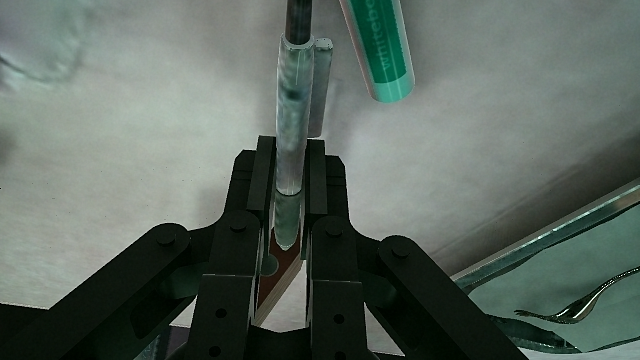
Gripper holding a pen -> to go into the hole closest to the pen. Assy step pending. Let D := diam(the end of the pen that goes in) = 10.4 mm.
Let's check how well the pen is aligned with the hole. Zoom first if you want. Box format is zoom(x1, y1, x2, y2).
zoom(230, 190, 340, 300)
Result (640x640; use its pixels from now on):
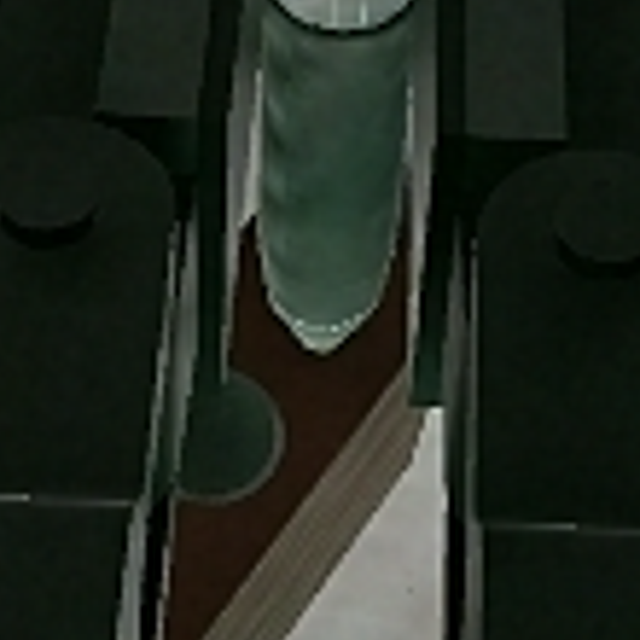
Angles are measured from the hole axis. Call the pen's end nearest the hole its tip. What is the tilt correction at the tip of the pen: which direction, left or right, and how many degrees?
Left, 5°
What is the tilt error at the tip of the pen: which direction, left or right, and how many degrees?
Right, 5°
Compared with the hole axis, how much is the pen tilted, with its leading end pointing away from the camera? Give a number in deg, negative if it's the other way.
2
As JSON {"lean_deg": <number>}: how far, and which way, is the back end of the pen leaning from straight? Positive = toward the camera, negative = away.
{"lean_deg": 2}
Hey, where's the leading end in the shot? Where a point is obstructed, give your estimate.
(321, 335)
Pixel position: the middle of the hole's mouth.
(209, 434)
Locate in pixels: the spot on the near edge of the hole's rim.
(195, 494)
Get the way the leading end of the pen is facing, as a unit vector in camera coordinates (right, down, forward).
[-0.08, 0.56, 0.83]
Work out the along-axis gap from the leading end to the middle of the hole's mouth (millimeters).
19.1
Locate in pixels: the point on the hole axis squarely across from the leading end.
(229, 331)
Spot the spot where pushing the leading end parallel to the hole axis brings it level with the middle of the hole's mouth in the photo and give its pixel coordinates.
(295, 437)
